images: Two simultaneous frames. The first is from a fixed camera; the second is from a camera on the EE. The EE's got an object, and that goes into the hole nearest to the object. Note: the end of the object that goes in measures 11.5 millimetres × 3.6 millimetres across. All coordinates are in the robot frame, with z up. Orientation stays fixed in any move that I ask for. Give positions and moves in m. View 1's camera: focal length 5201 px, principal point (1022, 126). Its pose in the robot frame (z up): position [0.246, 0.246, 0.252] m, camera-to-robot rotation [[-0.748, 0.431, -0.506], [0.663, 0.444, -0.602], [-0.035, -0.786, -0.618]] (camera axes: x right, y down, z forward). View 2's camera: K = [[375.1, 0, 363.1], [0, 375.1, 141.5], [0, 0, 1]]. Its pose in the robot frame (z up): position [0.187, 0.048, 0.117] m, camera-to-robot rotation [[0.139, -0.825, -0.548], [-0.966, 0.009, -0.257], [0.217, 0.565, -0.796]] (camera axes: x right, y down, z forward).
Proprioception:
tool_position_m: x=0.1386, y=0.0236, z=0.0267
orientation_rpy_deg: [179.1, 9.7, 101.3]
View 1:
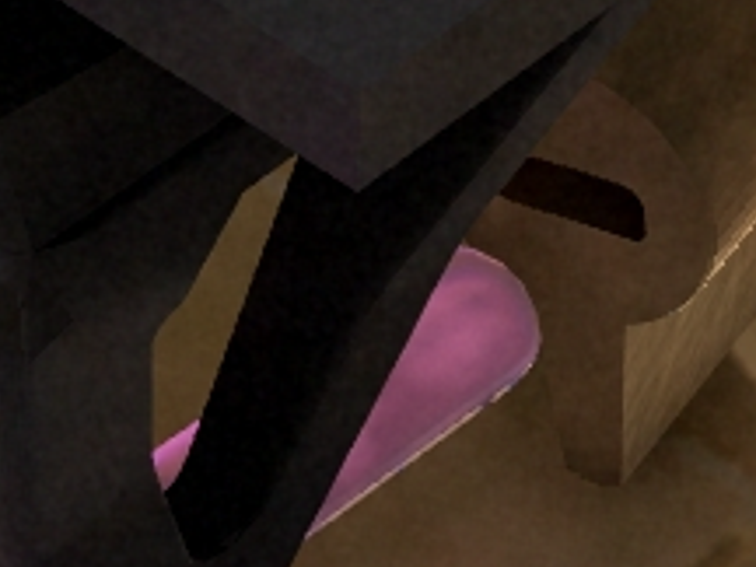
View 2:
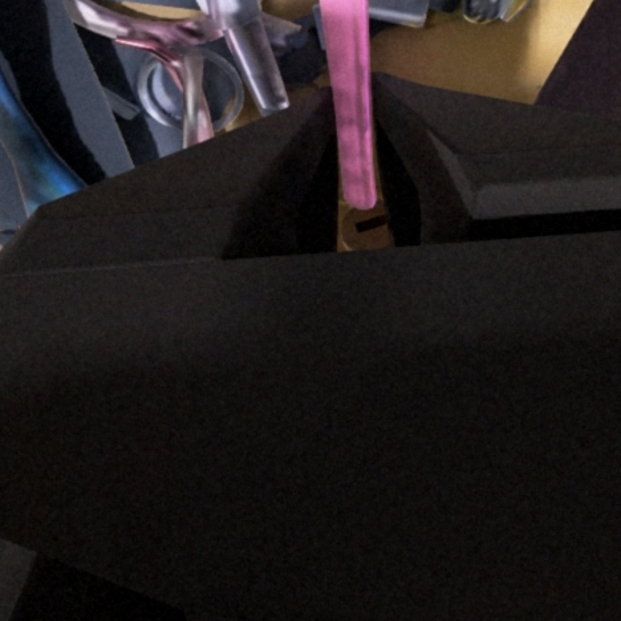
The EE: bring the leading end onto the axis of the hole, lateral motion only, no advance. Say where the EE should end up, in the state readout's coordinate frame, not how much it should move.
x=0.1393, y=0.0220, z=0.0269
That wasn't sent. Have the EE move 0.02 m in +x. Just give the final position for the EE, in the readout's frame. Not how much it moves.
x=0.1586, y=0.0236, z=0.0267
